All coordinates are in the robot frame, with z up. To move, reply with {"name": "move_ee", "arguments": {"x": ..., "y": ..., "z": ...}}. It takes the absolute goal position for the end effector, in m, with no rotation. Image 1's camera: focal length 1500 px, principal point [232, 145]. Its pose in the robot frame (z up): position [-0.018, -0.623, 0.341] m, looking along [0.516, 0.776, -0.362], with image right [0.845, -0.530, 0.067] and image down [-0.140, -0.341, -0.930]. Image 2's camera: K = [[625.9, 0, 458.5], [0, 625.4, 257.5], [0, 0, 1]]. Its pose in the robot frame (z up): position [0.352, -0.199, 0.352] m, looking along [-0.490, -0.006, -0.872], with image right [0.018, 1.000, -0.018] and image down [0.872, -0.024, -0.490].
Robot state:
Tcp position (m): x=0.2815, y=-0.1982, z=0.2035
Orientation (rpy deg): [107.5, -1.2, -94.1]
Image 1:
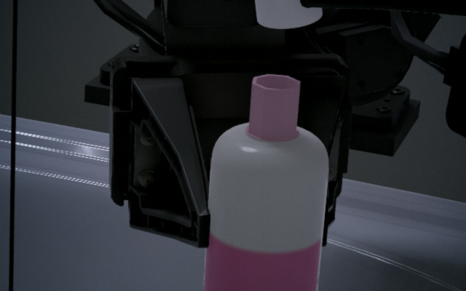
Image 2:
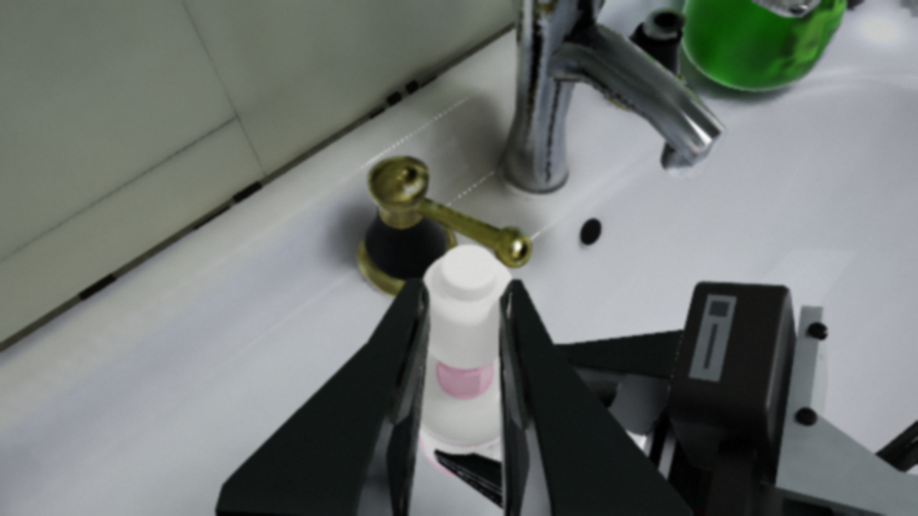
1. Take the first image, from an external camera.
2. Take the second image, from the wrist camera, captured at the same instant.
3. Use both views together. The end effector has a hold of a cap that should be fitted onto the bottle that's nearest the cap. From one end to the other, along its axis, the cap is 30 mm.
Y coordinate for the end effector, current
-0.1982

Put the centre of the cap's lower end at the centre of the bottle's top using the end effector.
{"name": "move_ee", "arguments": {"x": 0.2777, "y": -0.1988, "z": 0.1792}}
